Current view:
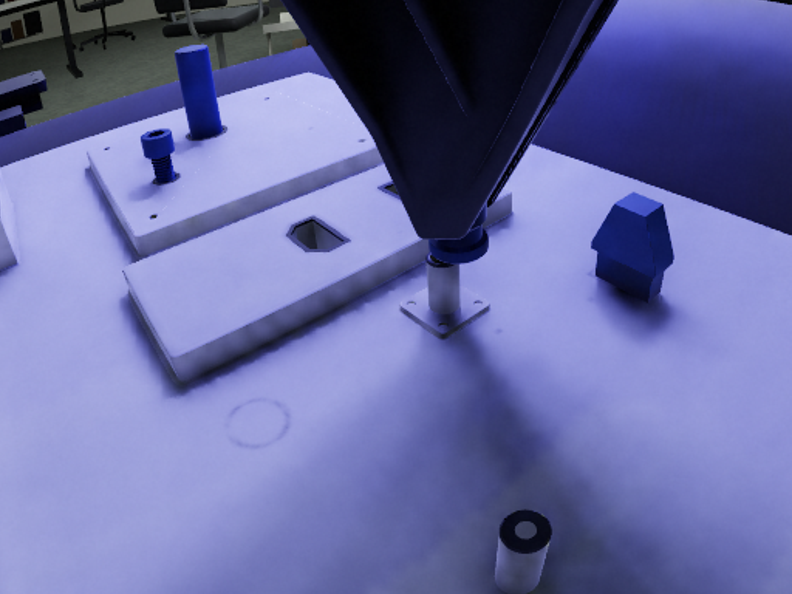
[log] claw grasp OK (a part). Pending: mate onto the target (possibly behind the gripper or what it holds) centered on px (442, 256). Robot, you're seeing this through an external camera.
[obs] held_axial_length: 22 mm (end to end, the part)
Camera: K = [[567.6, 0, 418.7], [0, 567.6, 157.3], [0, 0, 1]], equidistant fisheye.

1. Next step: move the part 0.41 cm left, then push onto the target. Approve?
Yes. It's already straight, so go ahead.

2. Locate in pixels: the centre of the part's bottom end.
(458, 247)

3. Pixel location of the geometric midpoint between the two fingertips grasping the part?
(459, 220)

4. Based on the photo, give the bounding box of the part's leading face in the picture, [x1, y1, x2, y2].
[429, 232, 488, 265]

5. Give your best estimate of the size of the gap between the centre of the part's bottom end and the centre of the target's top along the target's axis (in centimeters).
0.22 cm

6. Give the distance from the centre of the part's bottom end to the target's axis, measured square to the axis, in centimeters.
0.41 cm
